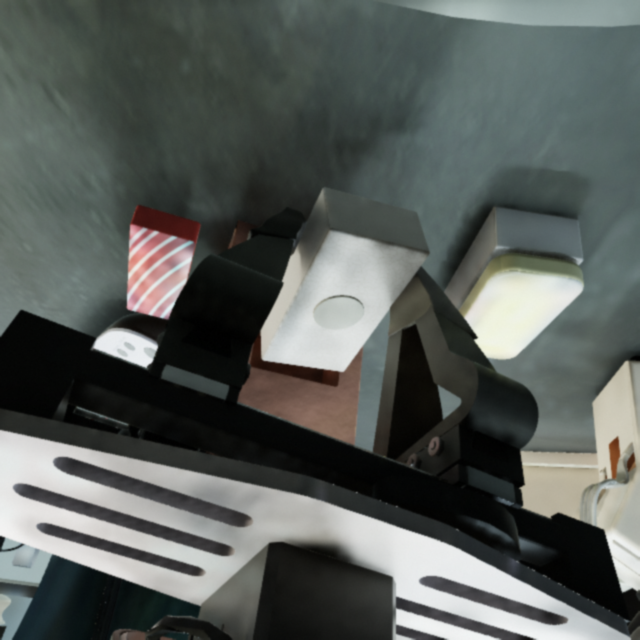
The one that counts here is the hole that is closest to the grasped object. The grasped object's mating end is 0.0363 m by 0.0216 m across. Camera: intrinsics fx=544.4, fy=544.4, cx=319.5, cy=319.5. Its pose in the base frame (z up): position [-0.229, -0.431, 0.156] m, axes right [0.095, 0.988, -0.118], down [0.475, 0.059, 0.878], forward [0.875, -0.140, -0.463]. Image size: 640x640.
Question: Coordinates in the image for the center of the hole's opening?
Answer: (298, 350)
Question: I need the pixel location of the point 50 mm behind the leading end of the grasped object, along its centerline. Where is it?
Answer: (349, 265)
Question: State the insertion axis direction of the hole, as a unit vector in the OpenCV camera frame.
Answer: [-0.33, 0.41, 0.85]
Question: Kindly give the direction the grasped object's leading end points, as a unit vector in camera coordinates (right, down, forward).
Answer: [-0.37, 0.61, 0.70]
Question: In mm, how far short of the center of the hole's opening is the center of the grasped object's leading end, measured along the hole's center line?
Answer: 9.1 mm
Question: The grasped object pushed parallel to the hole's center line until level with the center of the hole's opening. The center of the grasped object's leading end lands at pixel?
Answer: (295, 353)
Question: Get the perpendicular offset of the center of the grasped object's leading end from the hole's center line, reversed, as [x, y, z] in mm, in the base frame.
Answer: [0.5, 1.1, -1.9]
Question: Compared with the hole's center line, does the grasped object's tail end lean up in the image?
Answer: yes
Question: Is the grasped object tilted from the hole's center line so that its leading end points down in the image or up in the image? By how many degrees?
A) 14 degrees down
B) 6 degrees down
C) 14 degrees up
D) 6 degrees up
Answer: A
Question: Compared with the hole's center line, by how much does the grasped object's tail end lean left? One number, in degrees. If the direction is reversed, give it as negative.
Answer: -3
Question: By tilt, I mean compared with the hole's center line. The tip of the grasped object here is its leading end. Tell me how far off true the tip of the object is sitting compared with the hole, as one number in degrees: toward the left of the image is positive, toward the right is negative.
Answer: 3°
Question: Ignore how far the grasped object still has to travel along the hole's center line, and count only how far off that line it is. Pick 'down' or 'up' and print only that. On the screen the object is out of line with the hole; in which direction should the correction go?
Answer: up
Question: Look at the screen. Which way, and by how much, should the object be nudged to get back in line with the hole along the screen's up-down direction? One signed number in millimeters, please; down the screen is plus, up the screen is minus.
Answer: -1.7 mm
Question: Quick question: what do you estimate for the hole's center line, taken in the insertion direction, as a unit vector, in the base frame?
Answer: [0.91, -0.42, 0.00]
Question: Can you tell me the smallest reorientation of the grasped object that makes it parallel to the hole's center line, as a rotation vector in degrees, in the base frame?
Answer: [6, 13, 1]
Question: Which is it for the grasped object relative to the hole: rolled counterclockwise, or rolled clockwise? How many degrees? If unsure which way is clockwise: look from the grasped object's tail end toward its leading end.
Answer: counterclockwise, 7 degrees
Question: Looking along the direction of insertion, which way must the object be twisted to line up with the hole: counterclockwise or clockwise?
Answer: clockwise
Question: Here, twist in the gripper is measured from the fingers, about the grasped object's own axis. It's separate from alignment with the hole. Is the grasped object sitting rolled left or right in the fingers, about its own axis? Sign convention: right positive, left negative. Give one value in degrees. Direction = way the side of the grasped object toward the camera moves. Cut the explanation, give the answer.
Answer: 13
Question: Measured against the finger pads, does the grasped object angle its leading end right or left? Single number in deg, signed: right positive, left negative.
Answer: 4
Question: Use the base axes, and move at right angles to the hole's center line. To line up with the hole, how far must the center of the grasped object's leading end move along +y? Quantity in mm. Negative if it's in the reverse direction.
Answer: 1.1
